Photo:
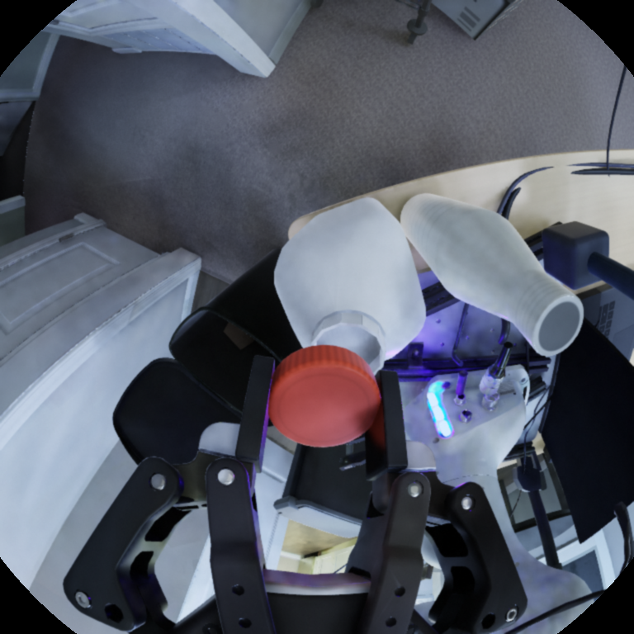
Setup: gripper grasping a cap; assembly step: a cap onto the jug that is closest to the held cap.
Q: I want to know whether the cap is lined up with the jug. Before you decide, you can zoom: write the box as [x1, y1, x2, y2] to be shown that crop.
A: [210, 270, 390, 450]
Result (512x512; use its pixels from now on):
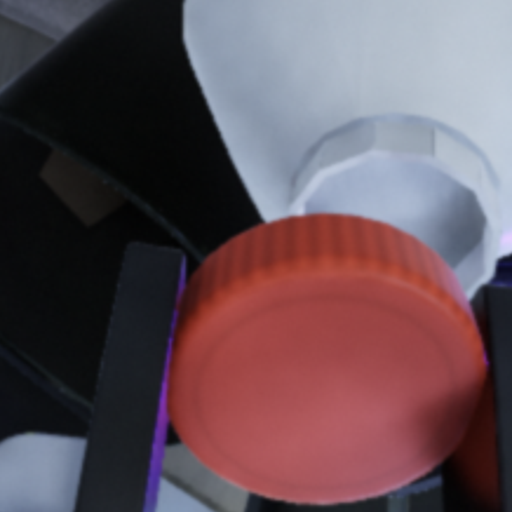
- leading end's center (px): (322, 339)
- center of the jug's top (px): (393, 245)
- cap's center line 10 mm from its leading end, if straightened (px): (311, 393)
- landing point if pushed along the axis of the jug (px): (340, 240)
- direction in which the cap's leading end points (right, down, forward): [-0.02, -0.37, 0.93]
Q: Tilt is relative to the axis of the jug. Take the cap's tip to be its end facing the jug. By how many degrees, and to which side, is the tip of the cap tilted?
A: 9° to the left
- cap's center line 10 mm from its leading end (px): (324, 387)
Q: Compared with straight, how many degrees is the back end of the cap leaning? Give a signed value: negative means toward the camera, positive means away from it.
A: -7°
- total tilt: 11°
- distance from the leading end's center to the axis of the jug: 8.3 mm
